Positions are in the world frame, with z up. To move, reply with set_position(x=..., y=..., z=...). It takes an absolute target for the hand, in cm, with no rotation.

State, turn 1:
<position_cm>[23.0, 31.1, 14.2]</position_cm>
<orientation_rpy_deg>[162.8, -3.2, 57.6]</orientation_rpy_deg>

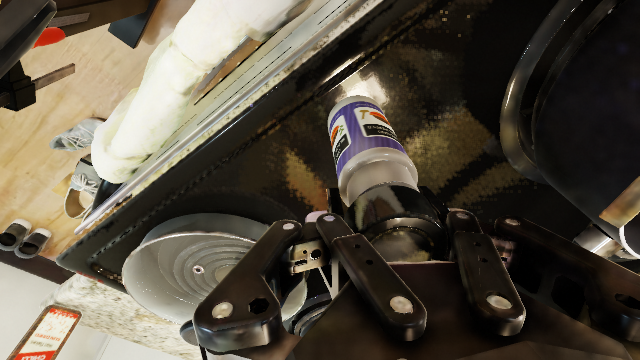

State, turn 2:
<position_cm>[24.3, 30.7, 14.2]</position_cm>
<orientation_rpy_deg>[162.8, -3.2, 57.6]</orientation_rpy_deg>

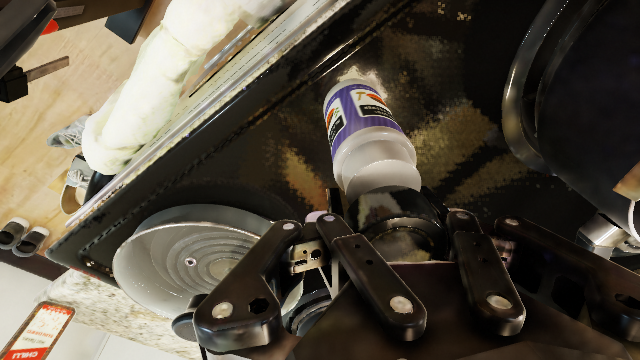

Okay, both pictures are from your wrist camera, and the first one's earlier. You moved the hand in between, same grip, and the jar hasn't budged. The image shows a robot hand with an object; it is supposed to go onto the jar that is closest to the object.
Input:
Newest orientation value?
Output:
[162.8, -3.2, 57.6]
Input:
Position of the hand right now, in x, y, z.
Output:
[24.3, 30.7, 14.2]
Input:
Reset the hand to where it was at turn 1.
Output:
set_position(x=23.0, y=31.1, z=14.2)
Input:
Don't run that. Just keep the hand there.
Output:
set_position(x=24.3, y=30.7, z=14.2)
